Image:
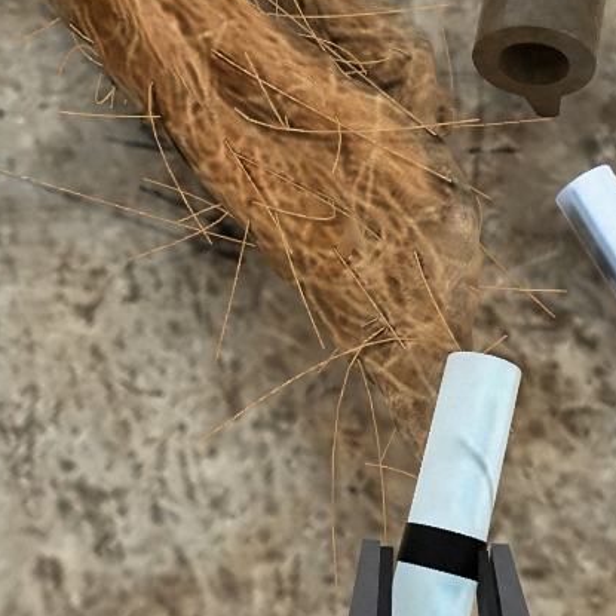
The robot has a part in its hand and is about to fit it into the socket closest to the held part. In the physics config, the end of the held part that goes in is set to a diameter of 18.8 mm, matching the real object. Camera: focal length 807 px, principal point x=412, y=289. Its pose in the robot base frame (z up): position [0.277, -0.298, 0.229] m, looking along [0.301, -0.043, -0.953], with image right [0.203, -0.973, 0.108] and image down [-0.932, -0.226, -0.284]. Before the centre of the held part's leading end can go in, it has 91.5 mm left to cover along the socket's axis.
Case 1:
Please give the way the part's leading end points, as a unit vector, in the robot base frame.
[1.00, -0.05, -0.04]
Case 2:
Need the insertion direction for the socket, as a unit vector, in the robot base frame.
[1.00, 0.02, 0.00]
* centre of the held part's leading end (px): x=484, y=364
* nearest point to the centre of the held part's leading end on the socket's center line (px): x=483, y=367
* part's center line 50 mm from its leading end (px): x=438, y=567
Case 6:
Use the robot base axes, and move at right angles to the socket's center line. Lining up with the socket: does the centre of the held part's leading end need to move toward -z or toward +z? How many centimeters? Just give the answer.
-z, 0.39 cm
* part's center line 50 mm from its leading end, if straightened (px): x=451, y=570
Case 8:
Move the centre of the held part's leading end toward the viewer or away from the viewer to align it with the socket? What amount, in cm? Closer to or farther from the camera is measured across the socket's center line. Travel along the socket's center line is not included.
away, 0.39 cm
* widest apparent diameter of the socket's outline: 73 px
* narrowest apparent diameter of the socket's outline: 42 px
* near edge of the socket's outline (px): x=536, y=42
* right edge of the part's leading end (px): x=521, y=372
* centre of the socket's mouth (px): x=533, y=64
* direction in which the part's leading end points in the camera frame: [0.24, -0.91, 0.34]
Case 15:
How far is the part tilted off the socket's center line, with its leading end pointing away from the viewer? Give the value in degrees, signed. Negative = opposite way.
3
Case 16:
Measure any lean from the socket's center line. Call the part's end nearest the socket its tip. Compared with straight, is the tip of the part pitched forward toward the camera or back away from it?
The tip is pitched back away from the camera.
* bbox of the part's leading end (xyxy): [448, 350, 521, 377]
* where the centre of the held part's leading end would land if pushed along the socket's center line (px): x=535, y=56
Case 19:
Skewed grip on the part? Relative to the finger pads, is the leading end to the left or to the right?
right
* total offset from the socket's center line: 0.39 cm
